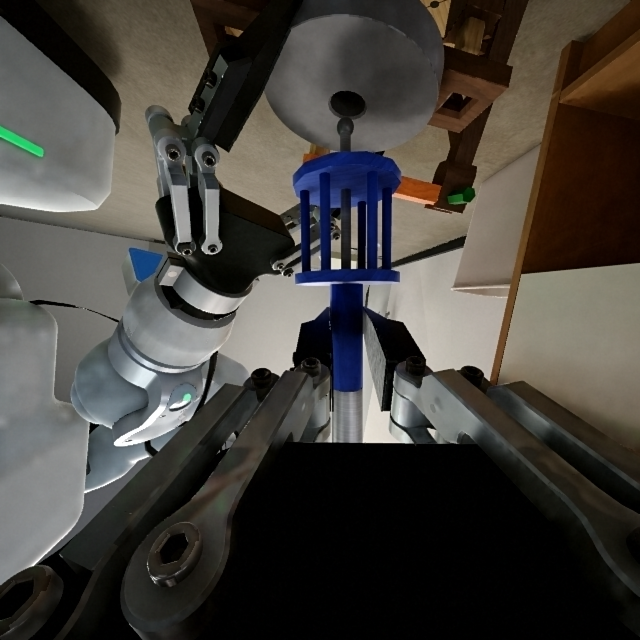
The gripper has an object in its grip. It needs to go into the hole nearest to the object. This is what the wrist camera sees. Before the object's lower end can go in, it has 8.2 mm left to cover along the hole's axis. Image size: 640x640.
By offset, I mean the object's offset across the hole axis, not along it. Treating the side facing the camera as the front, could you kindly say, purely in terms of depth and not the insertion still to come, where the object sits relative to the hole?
In front of it

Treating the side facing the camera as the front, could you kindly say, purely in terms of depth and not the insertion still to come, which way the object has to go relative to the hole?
Toward the back

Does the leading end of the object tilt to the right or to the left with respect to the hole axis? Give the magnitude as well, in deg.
Left, 10°

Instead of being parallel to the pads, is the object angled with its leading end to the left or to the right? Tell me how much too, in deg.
0°

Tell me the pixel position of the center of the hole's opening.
(347, 106)

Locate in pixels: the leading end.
(345, 118)

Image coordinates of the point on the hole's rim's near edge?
(349, 91)

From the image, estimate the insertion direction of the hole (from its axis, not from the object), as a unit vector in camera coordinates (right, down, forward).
[0.16, -0.98, -0.09]

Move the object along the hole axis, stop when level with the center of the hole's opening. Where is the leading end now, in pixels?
(348, 99)

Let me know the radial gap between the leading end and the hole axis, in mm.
4.2 mm
